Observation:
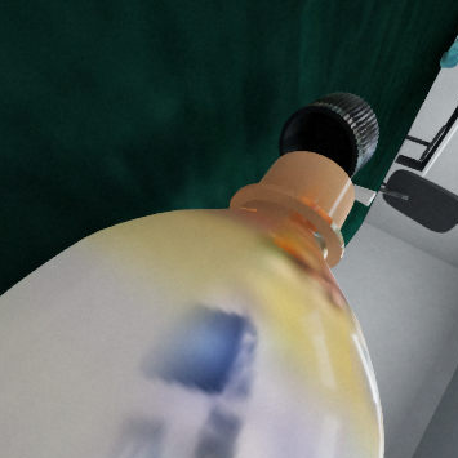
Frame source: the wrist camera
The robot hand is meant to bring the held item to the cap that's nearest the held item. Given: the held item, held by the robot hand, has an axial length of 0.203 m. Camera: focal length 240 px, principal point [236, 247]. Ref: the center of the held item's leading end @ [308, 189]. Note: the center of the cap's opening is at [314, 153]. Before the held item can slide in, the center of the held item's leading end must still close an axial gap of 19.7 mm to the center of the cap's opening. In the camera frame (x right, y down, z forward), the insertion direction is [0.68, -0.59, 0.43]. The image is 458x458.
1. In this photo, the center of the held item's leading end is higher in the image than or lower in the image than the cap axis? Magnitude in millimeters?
7 mm lower
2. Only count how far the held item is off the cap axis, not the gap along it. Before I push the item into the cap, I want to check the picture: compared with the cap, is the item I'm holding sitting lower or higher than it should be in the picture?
lower
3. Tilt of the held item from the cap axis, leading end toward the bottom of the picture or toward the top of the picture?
Up
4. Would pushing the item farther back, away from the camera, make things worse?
No
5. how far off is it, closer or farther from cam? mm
closer, 7 mm
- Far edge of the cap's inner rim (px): [292, 173]
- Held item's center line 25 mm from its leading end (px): [265, 257]
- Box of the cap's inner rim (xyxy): [283, 112, 352, 188]
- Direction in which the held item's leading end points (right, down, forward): [0.54, -0.76, 0.37]
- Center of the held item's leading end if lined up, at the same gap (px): [280, 180]
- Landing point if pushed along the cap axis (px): [342, 159]
